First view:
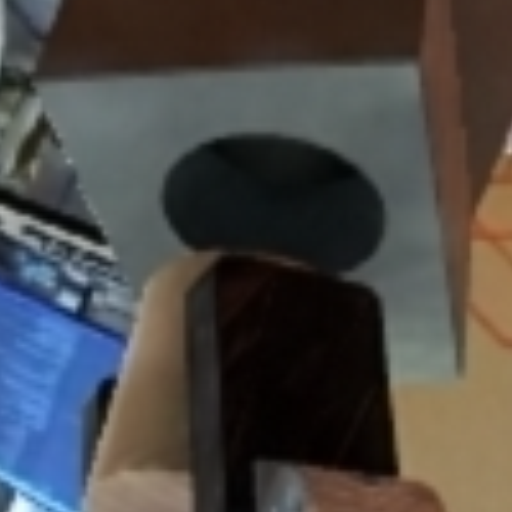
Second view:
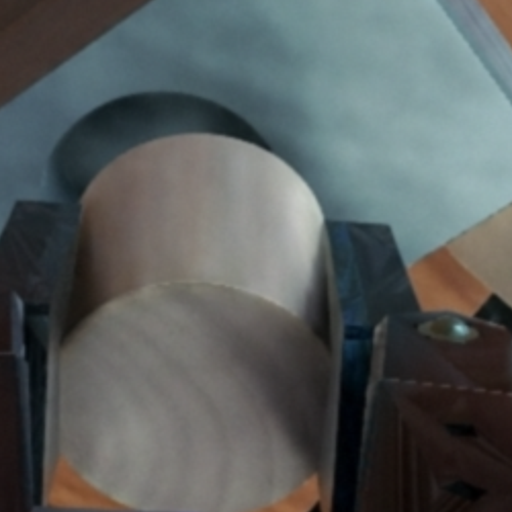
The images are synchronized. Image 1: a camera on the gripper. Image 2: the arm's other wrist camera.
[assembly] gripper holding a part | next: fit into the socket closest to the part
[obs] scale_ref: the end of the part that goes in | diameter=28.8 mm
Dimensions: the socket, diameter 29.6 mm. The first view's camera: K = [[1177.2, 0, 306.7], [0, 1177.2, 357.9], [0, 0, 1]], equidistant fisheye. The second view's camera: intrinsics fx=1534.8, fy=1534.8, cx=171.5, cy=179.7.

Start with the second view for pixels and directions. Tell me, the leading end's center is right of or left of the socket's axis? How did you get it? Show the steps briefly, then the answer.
Leading end at (199, 244), socket at (162, 203)
Gap along the axis ≈ 13.5 mm
Pushed straight in, it lands at (202, 190)
Its miss has a component of 38.4 px right
Scale that way ≈ 8.31 px/mm
Offset = 38.4 / 8.31 = 4.6 mm
Final answer: Right

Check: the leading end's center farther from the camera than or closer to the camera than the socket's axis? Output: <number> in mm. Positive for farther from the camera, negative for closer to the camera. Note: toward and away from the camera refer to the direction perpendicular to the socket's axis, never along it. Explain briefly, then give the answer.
The second view: leading end at (199, 244), socket at (162, 203)
The first view: leading end at (254, 321), socket at (273, 213)
Let g be the gap along the axis, d the offset away from the second view's camera, and s the offset to the right in the second view
s ≈ 4.6 mm
In the second view it looks 4.2 mm out along the axis: 0.46 g + 0.89 d - 0.02 s = 4.2
In the first view it looks 13.7 mm out along the axis: 0.78 g - 0.25 d + 0.58 s = 13.7
Solving: g = 13.5 mm, d = -2.1 mm
Final answer: -2.1

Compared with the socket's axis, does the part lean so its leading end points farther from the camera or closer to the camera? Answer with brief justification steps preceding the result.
If it were straight, the part would be seen about 29° from end-on
It's seen about 32° from end-on
Its rear end leans 32 - 29 = 3° farther from the camera, so its leading end points closer to the camera
Final answer: Closer
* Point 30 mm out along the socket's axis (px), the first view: (235, 414)
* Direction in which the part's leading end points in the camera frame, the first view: [0.17, -0.82, 0.55]
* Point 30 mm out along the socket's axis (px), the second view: (148, 336)
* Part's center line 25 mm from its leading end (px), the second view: (191, 378)
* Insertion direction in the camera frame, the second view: [0.04, -0.44, 0.89]
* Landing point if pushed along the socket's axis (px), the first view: (269, 237)
